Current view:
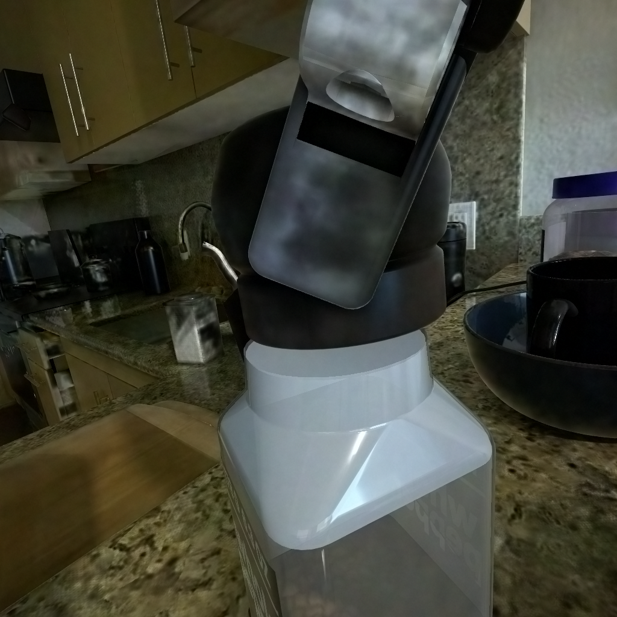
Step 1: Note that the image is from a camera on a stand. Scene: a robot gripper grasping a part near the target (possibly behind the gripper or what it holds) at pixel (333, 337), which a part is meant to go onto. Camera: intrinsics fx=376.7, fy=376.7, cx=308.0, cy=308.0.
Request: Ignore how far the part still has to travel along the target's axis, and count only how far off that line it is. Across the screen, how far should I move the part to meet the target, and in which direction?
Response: 3 mm to the left
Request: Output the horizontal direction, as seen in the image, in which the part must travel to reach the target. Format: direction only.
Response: left
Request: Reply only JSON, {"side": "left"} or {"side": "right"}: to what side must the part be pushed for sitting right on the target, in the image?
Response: {"side": "left"}
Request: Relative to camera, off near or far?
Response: Far
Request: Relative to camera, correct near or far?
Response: Near
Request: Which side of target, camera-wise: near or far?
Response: Far.
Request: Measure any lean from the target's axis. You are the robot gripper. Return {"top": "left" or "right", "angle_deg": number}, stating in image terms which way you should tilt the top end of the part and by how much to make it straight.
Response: {"top": "right", "angle_deg": 3}
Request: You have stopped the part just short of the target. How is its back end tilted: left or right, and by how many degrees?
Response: Left, 3°
